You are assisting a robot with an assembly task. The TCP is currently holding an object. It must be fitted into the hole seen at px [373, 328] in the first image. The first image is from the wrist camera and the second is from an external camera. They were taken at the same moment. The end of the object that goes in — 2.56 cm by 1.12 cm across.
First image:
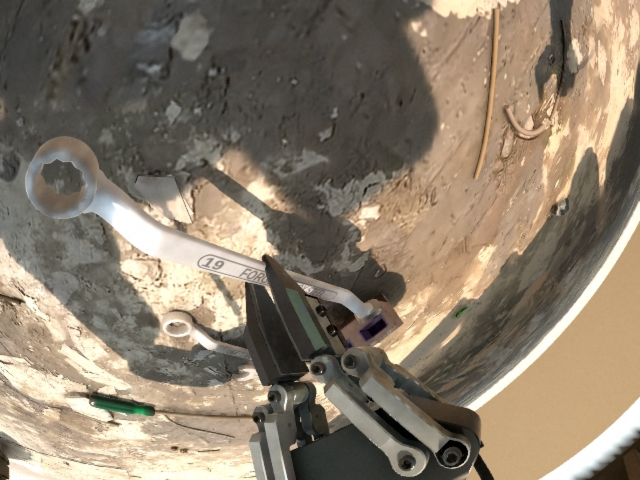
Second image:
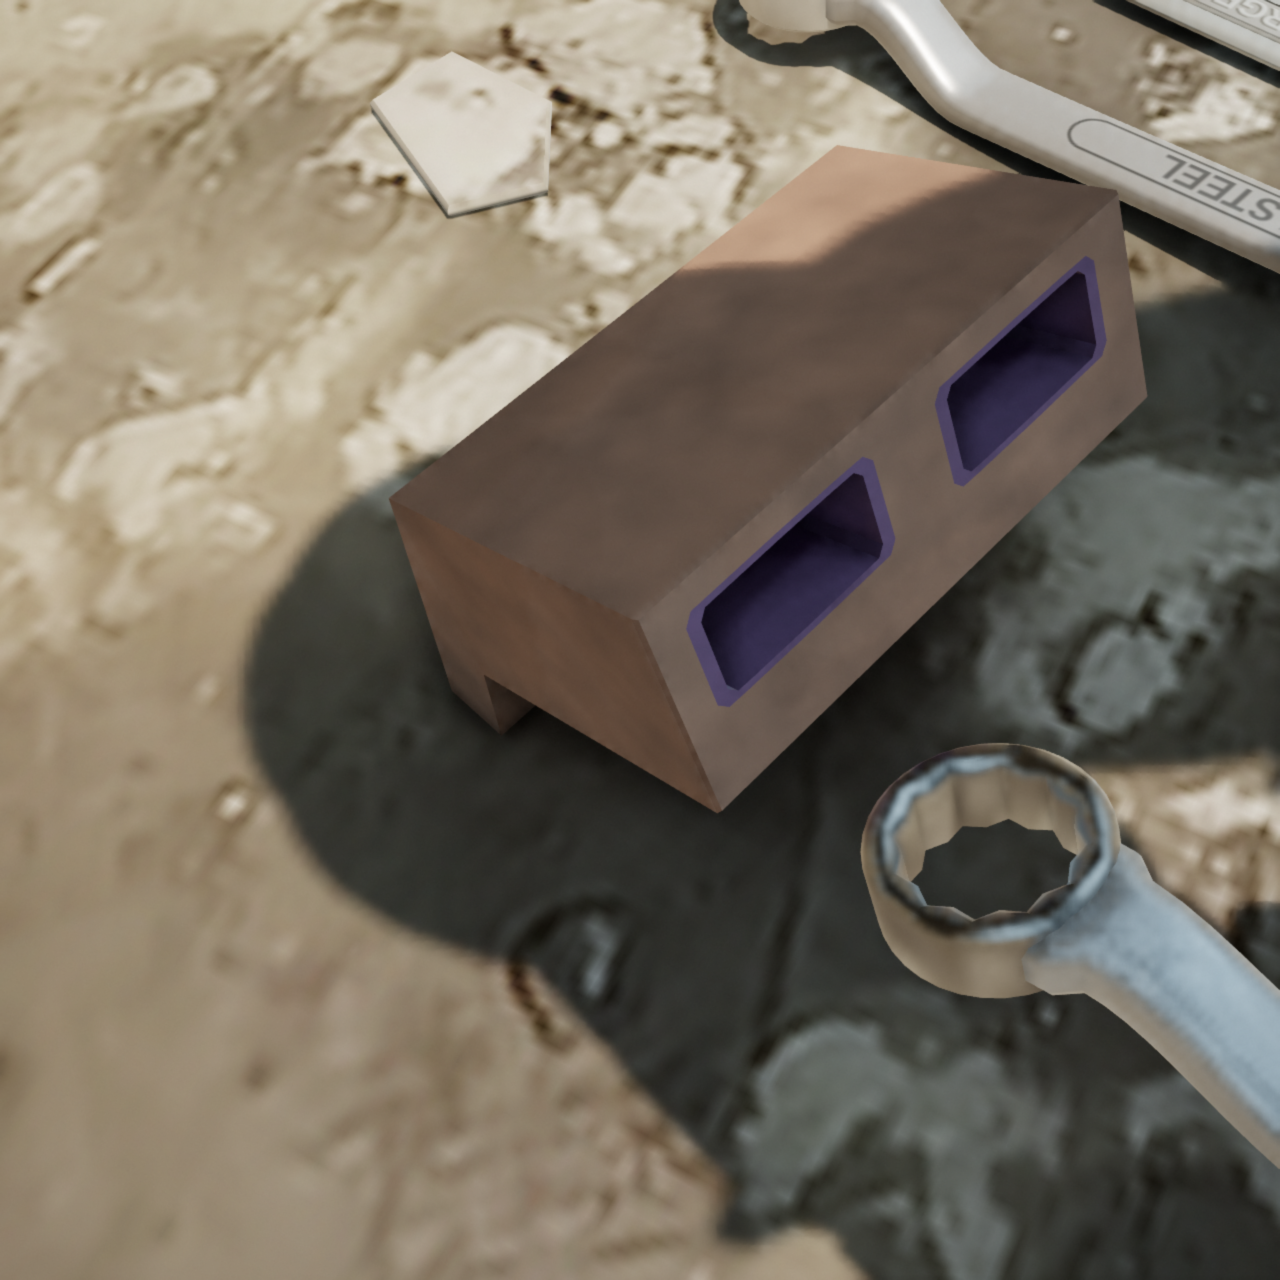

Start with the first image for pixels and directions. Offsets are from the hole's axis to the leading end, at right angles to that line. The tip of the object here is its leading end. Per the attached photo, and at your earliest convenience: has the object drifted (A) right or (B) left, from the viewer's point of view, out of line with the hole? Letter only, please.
A
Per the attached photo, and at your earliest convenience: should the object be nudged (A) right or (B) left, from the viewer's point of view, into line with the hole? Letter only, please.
B
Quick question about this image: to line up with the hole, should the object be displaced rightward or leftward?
It should be displaced leftward.
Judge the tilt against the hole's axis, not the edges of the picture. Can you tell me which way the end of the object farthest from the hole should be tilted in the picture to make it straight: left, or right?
Right
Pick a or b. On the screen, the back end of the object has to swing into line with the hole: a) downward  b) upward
a
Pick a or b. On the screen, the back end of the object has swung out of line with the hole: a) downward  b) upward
b
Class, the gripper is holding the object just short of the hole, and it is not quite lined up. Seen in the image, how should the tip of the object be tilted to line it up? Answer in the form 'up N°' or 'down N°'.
up 2.9°
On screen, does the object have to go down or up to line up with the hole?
Down
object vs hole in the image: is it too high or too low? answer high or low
high
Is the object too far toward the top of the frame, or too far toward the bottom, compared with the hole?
Too far toward the top
